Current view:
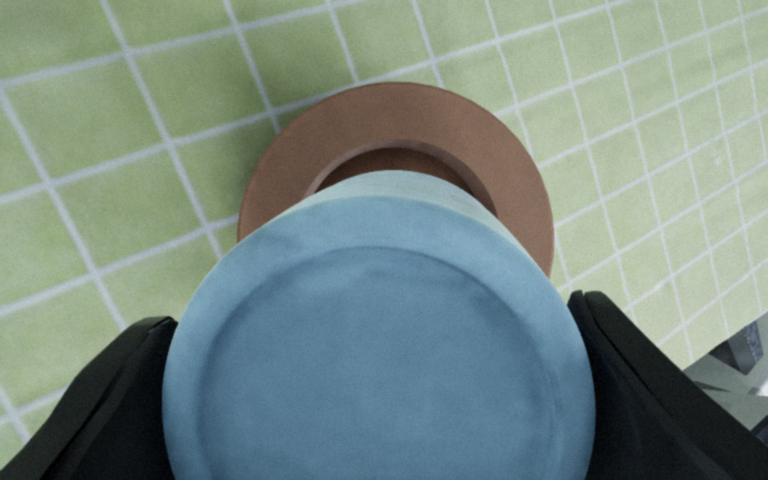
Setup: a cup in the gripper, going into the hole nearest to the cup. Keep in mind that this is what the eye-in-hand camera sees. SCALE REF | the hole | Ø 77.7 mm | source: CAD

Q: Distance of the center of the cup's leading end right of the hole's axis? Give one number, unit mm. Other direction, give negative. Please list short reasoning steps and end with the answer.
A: Leading end at (392, 297), hole at (397, 244)
Gap along the axis ≈ 35.7 mm
Pushed straight in, it lands at (387, 279)
Its miss has a component of 9.6 px left
Scale that way ≈ 2.68 px/mm
Offset = 9.6 / 2.68 = 3.6 mm
Answer: -3.6
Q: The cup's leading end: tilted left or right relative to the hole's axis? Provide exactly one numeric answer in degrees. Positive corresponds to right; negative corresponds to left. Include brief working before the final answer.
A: Leading end at (392, 297)
50 mm back along its center line: (383, 347)
If it were straight, that would be at (406, 347)
The difference has a component of 22.4 px left
At about 5.18 px/mm, that's 22.4 / 5.18 = 4.3 mm
Its tail end leans asin(4.3 / 50) = 5° that way, so its leading end points right
Answer: 5
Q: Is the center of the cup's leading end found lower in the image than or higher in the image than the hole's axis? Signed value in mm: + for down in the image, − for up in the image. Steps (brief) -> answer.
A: Leading end at (392, 297), hole at (397, 244)
Gap along the axis ≈ 35.7 mm
Pushed straight in, it lands at (387, 279)
Its miss has a component of 35.5 px down in the image
Scale that way ≈ 2.66 px/mm
Offset = 35.5 / 2.66 = 13.3 mm
Answer: 13.3
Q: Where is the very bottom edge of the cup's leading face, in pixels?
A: (392, 421)
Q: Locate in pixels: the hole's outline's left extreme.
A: (292, 244)
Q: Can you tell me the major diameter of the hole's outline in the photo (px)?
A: 209 px
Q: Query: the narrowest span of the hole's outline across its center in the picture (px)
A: 205 px
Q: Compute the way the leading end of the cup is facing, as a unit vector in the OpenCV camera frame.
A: [0.05, -0.07, 1.00]
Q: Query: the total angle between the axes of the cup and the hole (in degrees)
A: 5°
